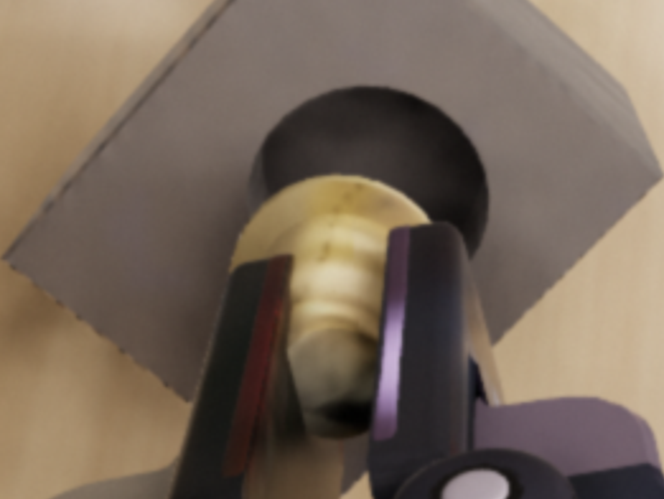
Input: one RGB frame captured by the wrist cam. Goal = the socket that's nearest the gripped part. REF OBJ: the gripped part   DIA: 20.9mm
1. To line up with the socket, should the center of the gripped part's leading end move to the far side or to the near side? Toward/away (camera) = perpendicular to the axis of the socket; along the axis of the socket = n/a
near side
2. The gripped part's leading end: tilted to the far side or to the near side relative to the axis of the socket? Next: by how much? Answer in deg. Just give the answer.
1 degree to the far side
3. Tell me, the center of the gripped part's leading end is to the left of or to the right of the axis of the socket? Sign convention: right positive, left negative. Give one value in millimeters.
-1.6
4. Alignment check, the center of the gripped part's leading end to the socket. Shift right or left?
right
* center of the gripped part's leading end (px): (340, 278)
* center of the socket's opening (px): (368, 202)
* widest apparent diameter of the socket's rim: 241 px
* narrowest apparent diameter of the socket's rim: 225 px
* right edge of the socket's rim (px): (487, 219)
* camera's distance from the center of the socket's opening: 14.2 cm
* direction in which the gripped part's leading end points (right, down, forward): [-0.02, -0.29, 0.96]
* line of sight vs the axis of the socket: 20 degrees
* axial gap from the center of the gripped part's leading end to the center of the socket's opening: 3.9 mm
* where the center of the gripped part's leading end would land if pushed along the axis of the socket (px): (343, 263)
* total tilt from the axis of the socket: 1 degree
